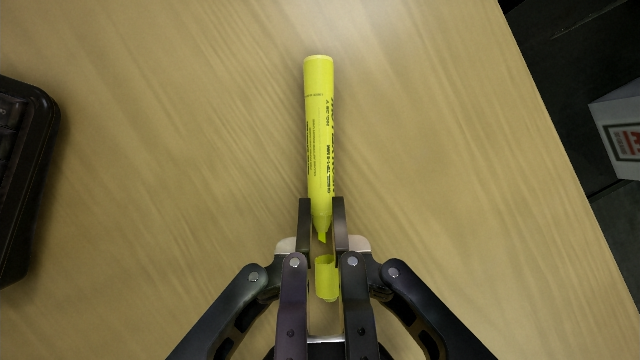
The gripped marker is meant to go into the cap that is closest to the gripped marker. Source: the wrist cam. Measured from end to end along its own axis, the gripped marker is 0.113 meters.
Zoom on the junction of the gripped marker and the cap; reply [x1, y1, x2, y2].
[290, 200, 390, 300]
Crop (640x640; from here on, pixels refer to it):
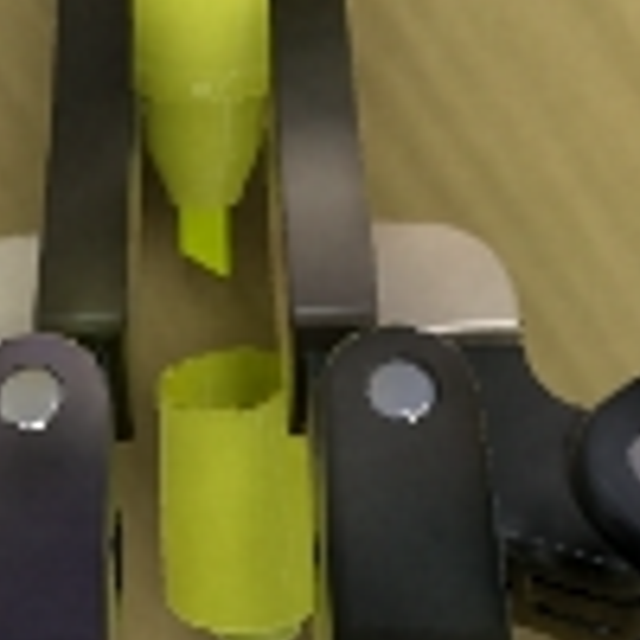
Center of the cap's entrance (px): (227, 379)
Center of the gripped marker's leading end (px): (215, 272)
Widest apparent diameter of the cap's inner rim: 126 px
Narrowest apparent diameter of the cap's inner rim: 55 px
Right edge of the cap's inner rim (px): (290, 371)
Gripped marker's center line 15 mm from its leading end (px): (212, 128)
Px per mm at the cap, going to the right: 9.7
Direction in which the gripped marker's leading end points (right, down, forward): [0.02, 0.99, 0.12]
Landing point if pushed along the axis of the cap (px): (230, 386)

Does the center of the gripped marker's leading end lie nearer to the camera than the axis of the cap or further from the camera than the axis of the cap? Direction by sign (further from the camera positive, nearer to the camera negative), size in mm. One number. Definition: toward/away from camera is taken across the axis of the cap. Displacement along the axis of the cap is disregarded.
-1.7

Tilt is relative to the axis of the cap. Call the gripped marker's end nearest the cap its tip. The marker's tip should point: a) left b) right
b

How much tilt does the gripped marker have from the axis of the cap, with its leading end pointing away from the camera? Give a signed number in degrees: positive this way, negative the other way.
0
